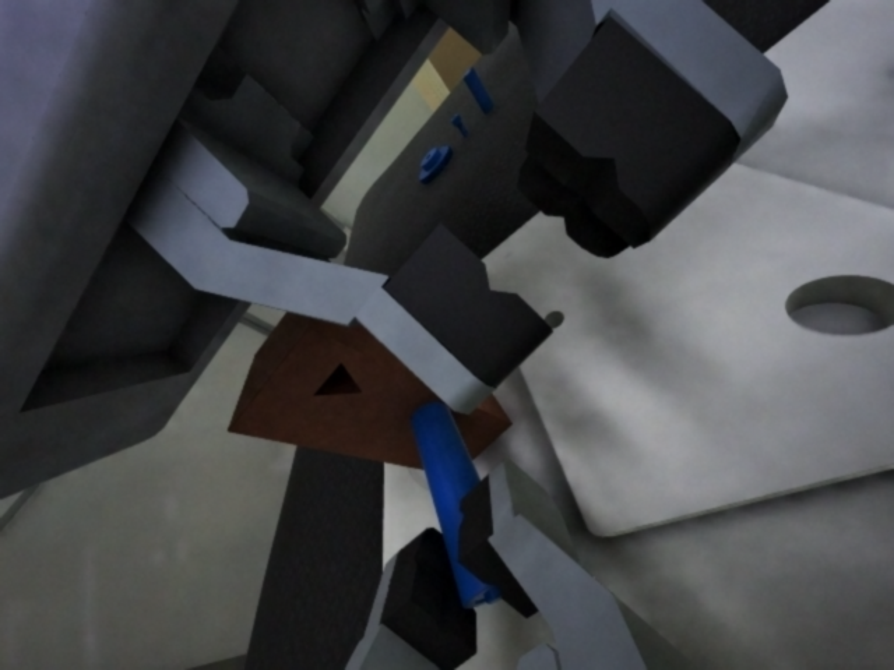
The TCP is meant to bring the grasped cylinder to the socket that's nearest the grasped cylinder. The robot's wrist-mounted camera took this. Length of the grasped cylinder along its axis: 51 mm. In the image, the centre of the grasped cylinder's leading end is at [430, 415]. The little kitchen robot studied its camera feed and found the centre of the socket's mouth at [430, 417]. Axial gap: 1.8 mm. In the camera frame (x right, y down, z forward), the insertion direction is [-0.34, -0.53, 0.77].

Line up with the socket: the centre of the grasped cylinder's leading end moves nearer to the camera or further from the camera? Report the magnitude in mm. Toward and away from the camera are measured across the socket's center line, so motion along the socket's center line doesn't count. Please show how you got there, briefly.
Leading end at [430, 415], socket at [430, 417]
Gap along the axis ≈ 1.8 mm
Pushed straight in, it lands at [428, 411]
Its miss has a component of 6.5 px nearer to the camera
Scale that way ≈ 1.68 px/mm
Offset = 6.5 / 1.68 = 3.9 mm
=> Further, 3.9 mm
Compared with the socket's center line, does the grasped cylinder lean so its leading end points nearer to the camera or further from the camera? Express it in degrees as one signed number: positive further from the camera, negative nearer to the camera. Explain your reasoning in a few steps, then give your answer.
If it were straight, the grasped cylinder would be seen about 53° from end-on
It's seen about 52° from end-on
Its back end leans 53 - 52 = 1° nearer to the camera, so its leading end points further from the camera
=> 1
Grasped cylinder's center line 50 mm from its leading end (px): [494, 592]
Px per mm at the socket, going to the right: 2.7
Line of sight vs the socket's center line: 53 deg
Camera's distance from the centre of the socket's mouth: 10.5 cm
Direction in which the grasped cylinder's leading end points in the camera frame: [-0.33, -0.53, 0.78]
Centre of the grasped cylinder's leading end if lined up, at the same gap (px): [432, 421]
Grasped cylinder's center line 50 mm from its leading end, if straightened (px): [497, 591]
